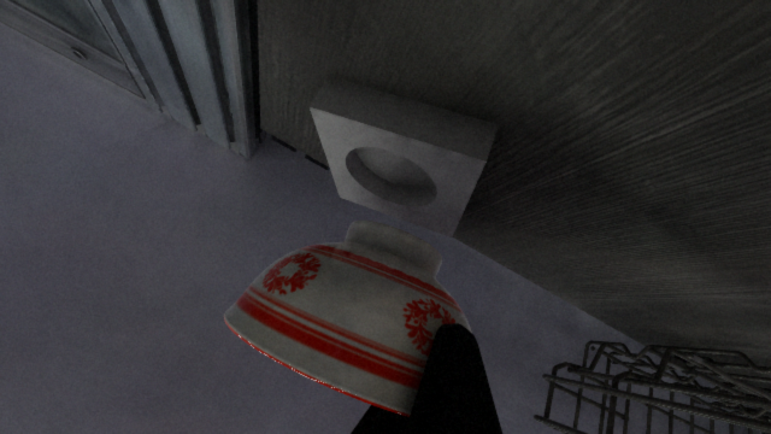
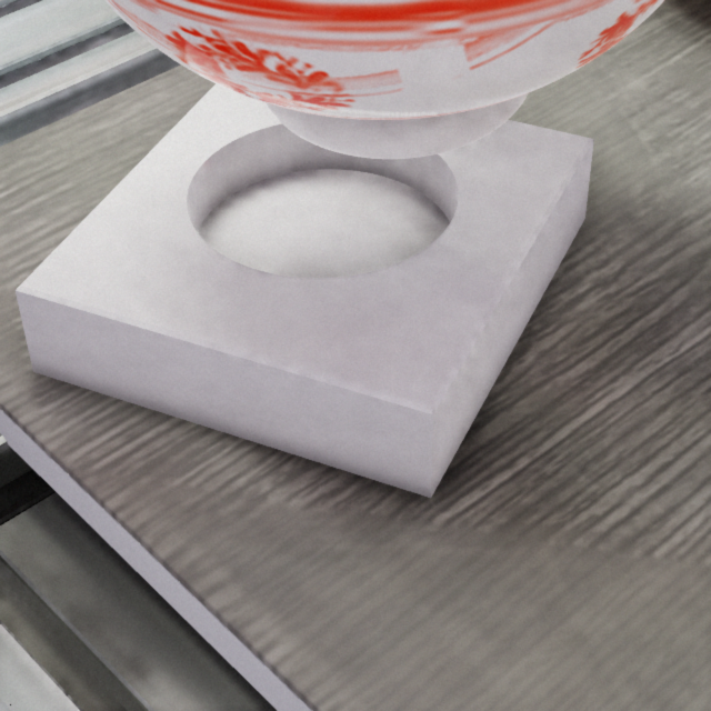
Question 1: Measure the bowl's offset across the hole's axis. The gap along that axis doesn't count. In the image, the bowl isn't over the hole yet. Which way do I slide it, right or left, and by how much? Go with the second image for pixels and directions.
Left, 14.0 mm

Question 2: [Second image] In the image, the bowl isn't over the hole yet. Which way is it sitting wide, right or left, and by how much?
Right, 14.0 mm

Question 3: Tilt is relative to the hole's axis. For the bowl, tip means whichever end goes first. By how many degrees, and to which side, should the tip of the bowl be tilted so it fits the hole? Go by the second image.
1.7° to the left

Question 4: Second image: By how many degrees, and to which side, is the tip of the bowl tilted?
1.7° to the right

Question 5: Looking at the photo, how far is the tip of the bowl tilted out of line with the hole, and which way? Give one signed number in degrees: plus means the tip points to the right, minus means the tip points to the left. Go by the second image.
1.7°

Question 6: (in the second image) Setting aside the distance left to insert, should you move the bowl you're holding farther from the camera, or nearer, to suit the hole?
Farther

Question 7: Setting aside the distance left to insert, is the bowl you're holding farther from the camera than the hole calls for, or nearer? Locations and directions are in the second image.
Nearer

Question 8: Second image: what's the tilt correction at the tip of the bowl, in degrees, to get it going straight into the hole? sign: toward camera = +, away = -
+5.1°
